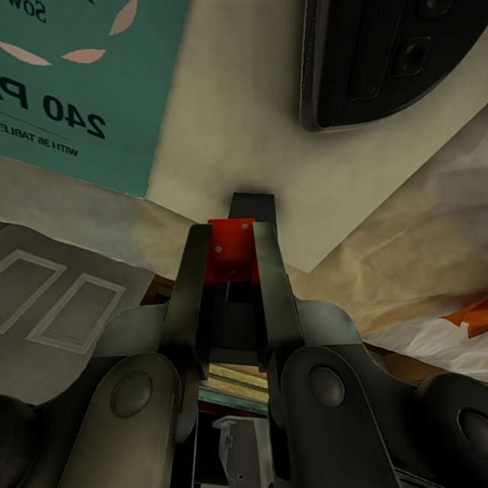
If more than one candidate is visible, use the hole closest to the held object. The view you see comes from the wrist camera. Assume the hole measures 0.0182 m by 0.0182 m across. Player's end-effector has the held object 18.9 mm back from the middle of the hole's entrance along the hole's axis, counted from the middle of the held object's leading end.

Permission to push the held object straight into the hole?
No. Swing the held object's rear end 14° away from the viewer, pivoting on its leading end. Roll it 7° clockwise, as seen from its rear end. Move the held object 6.2 mm to the right and 3.7 mm away from the viewer. Then slide it straight in.
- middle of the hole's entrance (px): (247, 285)
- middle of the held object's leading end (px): (232, 262)
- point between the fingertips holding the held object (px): (232, 246)
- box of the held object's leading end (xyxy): [210, 244, 255, 283]
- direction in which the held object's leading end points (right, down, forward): [-0.03, 0.55, 0.83]
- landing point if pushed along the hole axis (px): (233, 291)
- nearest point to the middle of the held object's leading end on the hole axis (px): (249, 255)
